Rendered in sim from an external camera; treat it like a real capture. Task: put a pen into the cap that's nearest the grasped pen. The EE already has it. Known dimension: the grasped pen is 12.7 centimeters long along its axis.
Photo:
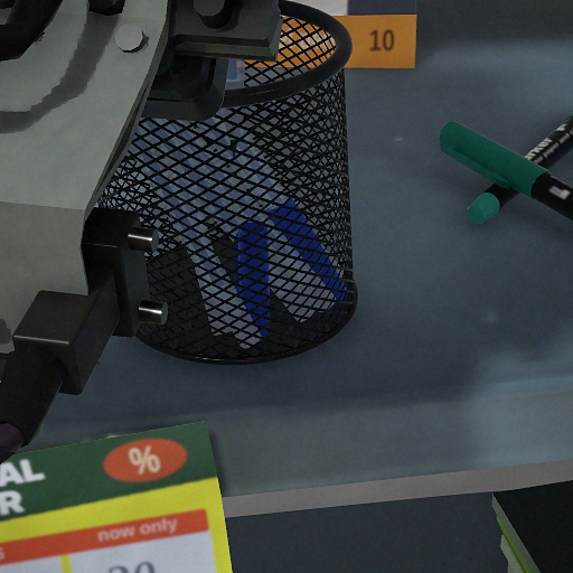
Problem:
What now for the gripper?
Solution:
Move the pen 4.8 mm to the right and 2.5 mm further from the camera. Then slide it straight in.
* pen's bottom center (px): x=234, y=156
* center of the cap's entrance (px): x=252, y=228
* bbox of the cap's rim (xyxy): [241, 222, 264, 233]
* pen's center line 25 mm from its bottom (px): x=232, y=77
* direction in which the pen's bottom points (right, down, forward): [0.00, 0.87, 0.49]
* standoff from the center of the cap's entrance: 26.3 mm
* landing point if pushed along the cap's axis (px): x=237, y=232
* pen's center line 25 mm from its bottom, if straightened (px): x=230, y=78
